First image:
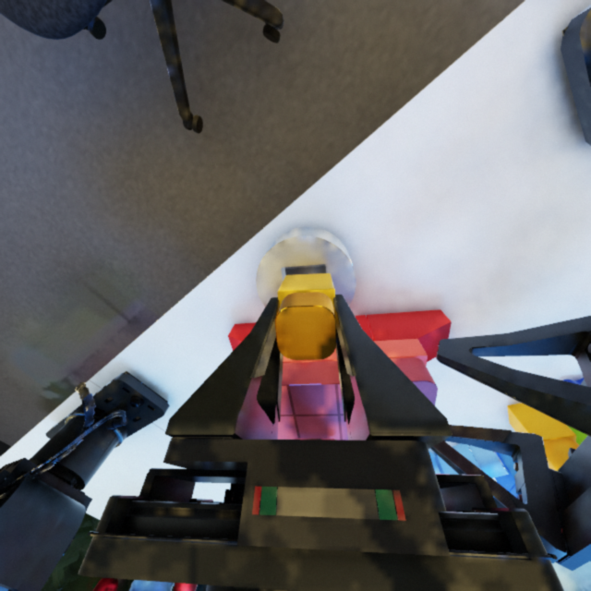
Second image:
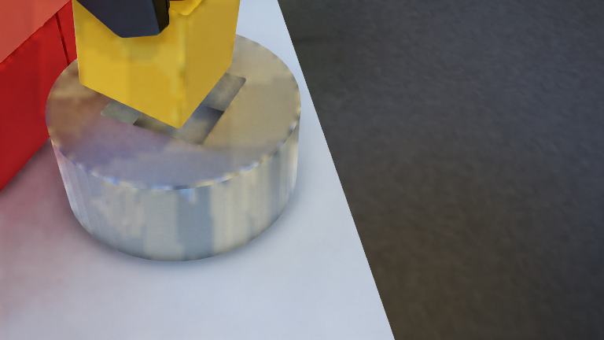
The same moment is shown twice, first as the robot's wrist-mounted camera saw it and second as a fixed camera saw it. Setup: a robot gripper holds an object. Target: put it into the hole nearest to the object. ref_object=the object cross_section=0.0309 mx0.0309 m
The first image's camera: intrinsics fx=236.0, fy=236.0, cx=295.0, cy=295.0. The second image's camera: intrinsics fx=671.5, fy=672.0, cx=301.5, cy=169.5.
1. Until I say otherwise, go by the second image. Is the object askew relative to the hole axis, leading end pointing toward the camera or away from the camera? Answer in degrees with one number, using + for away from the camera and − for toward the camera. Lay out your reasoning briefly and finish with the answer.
If it were straight, the object would be seen about 52° from end-on
It's seen about 46° from end-on
Its tail end leans 52 - 46 = 6° toward the camera, so its leading end points away from the camera
=> 6

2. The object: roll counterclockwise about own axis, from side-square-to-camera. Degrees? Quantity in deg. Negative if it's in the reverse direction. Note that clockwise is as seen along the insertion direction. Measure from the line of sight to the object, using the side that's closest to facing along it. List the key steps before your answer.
Across its leading end, its midline runs from (110, 51) to (207, 95)
Square to the camera, that would run from (101, 69) to (213, 76)
So it's rolled about 30° clockwise
=> -30

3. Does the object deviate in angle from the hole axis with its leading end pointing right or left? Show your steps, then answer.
Leading end at (158, 73)
10 mm back along its center line: (159, 46)
If it were straight, that would be at (154, 43)
The difference has a component of 4.4 px right
At about 3.79 px/mm, that's 4.4 / 3.79 = 1.2 mm
Its tail end leans asin(1.2 / 10) = 7° that way, so its leading end points left
=> Left

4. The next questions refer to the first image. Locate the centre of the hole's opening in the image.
(305, 286)

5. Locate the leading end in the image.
(308, 295)

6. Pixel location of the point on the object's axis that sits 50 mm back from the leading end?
(306, 326)

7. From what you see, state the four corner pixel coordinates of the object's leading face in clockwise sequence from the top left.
(285, 275), (330, 273), (331, 315), (288, 316)

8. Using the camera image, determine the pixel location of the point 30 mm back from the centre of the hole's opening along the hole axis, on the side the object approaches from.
(302, 306)

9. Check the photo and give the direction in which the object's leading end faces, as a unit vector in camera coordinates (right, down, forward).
[0.08, -0.31, 0.95]

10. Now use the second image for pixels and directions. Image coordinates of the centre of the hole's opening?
(175, 95)

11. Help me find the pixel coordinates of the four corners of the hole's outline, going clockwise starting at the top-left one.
(154, 52), (247, 78), (200, 145), (98, 114)

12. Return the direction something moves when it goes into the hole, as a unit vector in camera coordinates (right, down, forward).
[-0.05, 0.69, 0.72]

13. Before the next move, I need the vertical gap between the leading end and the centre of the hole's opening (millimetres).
9.3 mm

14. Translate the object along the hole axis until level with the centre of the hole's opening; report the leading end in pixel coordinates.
(161, 98)

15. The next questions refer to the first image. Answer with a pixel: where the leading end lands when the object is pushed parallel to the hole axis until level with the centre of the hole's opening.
(309, 289)
